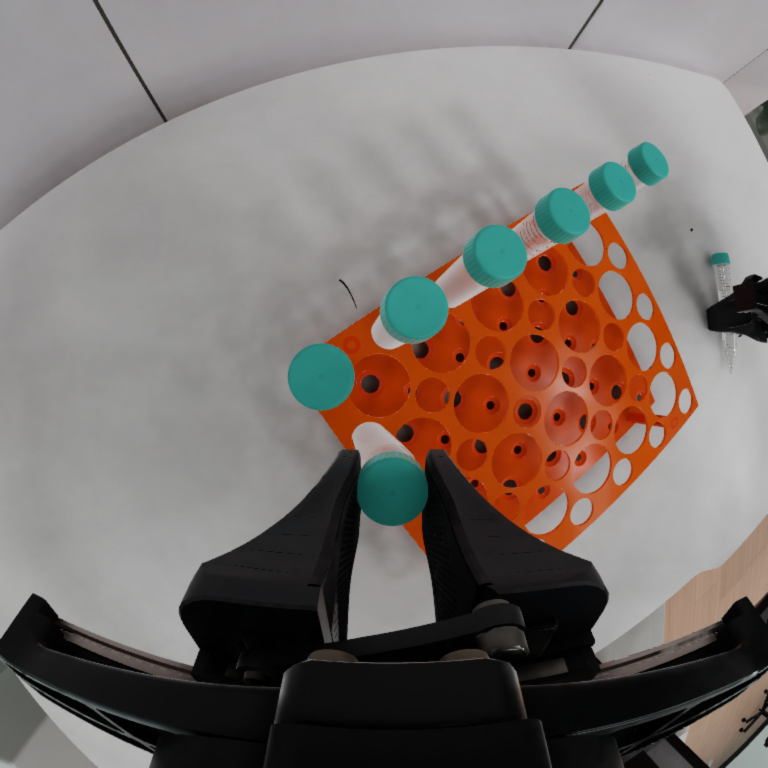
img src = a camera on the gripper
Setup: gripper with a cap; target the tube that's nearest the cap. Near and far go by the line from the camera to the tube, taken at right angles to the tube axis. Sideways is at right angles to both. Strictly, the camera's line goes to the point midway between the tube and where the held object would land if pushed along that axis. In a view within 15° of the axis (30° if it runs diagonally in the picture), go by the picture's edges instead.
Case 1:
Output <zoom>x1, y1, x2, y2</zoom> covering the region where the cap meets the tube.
<zoom>310, 410, 470, 570</zoom>
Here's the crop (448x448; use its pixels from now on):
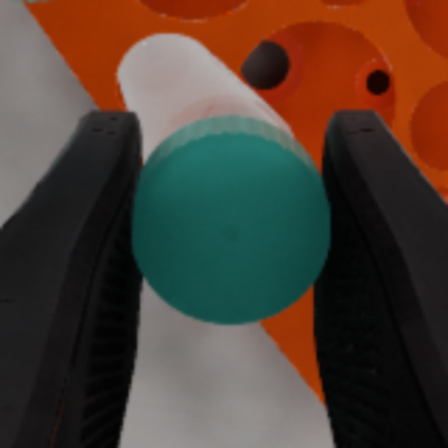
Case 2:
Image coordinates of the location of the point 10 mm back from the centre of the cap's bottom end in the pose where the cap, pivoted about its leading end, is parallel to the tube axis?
(243, 237)
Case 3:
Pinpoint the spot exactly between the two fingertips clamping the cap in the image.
(229, 173)
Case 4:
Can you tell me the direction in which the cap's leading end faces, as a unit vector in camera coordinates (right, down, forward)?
[0.00, 0.04, 1.00]
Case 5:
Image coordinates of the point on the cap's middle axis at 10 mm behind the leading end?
(231, 231)
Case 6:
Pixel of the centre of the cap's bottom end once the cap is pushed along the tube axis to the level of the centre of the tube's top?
(226, 204)
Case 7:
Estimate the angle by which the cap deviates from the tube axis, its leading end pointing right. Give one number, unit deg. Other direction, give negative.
+4.6
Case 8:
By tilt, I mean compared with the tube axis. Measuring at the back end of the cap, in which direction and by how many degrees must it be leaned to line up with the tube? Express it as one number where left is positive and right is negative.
-4.6°
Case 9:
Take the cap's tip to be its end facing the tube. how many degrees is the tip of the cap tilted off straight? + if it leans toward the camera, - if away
-6.2°
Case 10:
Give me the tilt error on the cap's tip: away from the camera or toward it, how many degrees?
Away from the camera, 6.2°
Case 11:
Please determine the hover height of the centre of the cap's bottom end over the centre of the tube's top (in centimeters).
0.24
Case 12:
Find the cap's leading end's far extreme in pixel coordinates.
(273, 291)
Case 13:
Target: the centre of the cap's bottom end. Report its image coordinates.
(229, 210)
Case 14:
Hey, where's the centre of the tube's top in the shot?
(226, 169)
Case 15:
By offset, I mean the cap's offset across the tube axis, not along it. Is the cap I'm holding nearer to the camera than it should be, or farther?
It's farther than it should be.
